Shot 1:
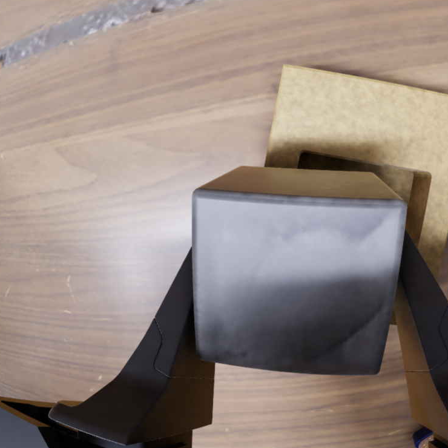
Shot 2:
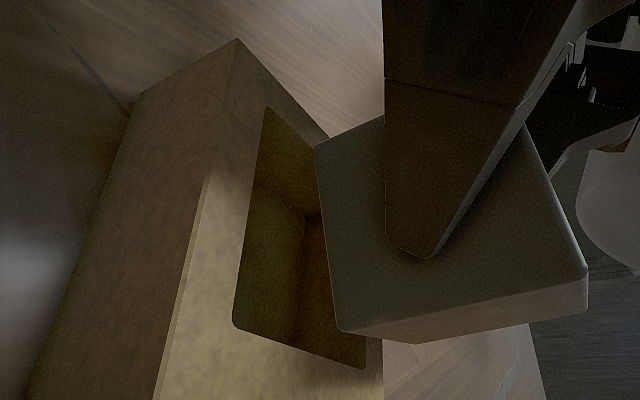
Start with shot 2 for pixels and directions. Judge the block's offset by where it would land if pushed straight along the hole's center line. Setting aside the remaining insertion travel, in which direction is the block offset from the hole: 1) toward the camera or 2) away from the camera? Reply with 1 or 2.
2
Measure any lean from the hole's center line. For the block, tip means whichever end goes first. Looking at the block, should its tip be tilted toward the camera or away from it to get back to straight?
away
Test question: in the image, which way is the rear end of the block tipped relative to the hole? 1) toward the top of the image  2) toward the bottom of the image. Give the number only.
1
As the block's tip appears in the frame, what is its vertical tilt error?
Tip tilted down
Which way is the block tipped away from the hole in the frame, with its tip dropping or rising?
dropping
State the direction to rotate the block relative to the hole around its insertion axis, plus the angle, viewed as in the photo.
clockwise, 7.6°
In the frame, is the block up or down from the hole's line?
It's down from the line in the frame.
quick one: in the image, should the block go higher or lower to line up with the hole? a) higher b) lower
a
